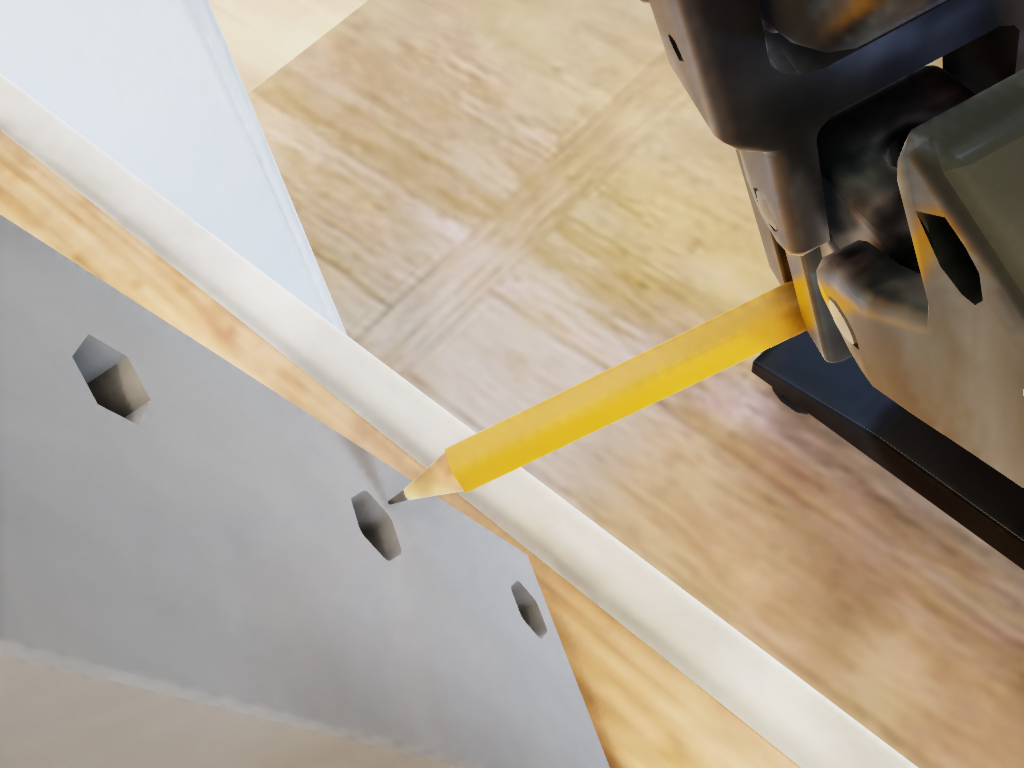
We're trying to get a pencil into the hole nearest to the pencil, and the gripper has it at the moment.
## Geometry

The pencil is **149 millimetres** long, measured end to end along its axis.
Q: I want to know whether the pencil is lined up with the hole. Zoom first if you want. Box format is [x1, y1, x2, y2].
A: [300, 280, 610, 590]
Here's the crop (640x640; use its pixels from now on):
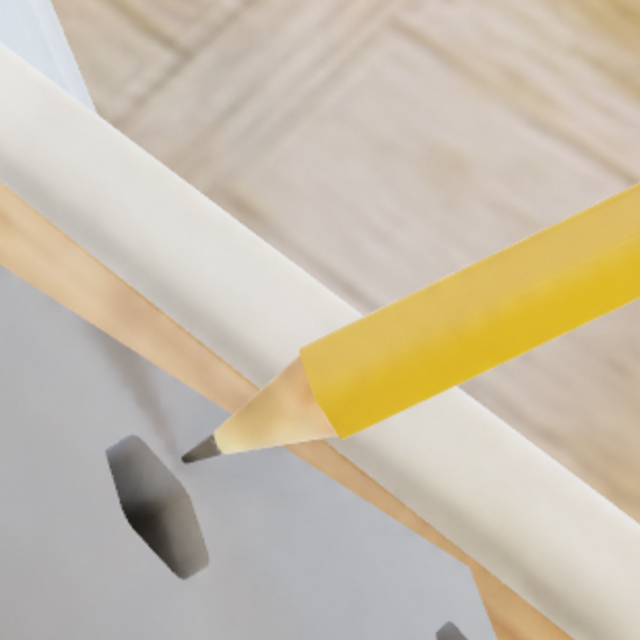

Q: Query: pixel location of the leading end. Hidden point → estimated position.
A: (182, 460)

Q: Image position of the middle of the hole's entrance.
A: (158, 505)

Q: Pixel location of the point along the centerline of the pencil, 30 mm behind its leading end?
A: (551, 283)

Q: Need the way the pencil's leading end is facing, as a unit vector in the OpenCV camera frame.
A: [-0.89, 0.44, 0.14]

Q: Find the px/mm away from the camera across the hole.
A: 5.5

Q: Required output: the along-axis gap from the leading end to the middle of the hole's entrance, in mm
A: 0.3 mm

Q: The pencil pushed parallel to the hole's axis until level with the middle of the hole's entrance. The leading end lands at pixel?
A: (179, 462)

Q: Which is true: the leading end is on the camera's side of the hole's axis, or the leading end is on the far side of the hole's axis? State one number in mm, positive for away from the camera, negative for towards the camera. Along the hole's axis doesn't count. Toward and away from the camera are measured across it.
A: +7.7

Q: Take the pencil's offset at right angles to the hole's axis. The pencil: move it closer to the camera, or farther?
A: Closer

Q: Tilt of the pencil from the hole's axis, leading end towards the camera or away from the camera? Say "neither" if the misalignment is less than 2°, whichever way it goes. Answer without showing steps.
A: towards

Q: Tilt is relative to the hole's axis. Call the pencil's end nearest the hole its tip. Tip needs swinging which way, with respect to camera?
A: Away from the camera.

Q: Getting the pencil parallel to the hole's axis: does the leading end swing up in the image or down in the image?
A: down

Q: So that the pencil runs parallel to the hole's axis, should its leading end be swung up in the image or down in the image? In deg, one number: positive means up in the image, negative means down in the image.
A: -5
